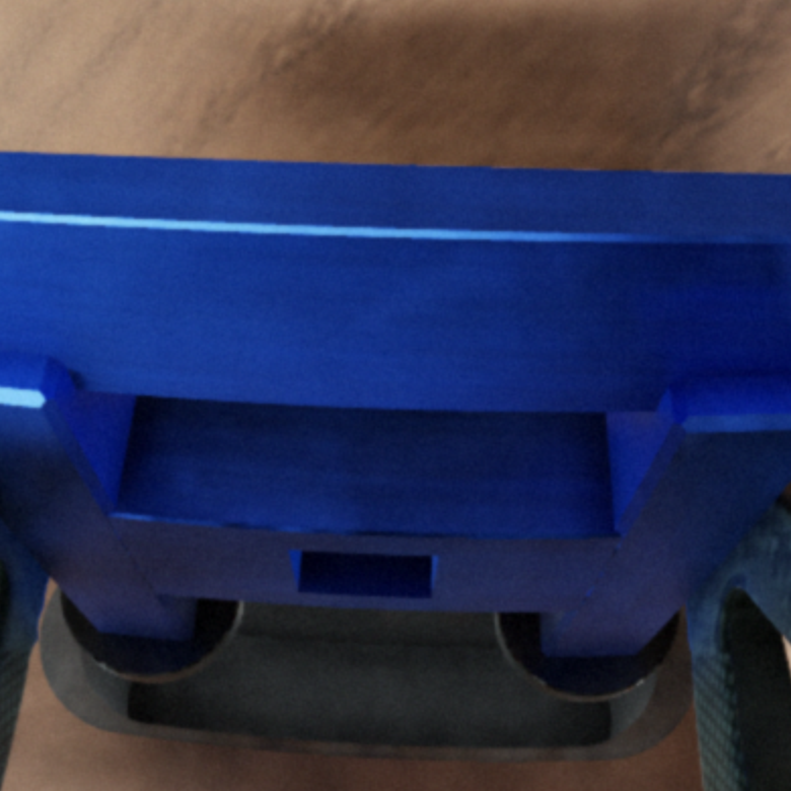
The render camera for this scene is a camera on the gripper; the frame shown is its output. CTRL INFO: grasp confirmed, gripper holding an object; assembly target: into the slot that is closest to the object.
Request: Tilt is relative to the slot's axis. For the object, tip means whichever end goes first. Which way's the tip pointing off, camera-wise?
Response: Away from the camera.
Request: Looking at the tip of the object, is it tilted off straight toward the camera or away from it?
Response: Away
